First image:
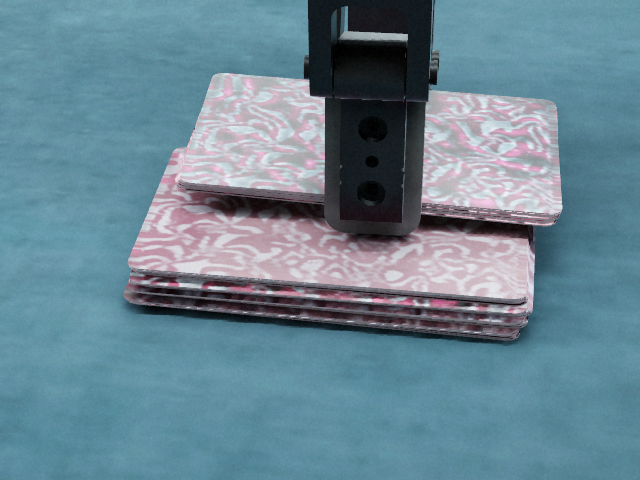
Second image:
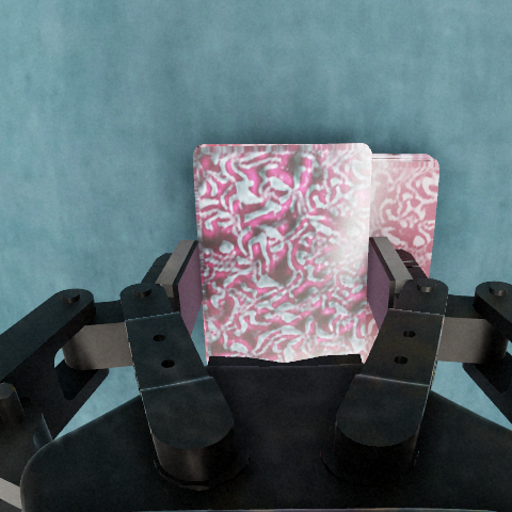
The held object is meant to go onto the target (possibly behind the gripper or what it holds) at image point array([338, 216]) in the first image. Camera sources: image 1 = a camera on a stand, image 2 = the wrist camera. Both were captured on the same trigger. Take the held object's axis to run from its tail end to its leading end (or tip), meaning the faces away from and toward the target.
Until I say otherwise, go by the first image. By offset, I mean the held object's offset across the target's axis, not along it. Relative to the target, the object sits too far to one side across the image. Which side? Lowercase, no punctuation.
right
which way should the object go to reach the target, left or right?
left
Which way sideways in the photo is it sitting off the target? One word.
right
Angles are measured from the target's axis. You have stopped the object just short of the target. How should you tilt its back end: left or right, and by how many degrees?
Left, 2°
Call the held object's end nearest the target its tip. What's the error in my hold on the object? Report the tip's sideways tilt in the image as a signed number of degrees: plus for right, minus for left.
-2°
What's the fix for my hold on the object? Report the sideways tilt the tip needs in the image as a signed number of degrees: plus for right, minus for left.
2°
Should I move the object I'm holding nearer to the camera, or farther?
I should move it nearer.
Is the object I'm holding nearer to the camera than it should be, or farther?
It's farther than it should be.
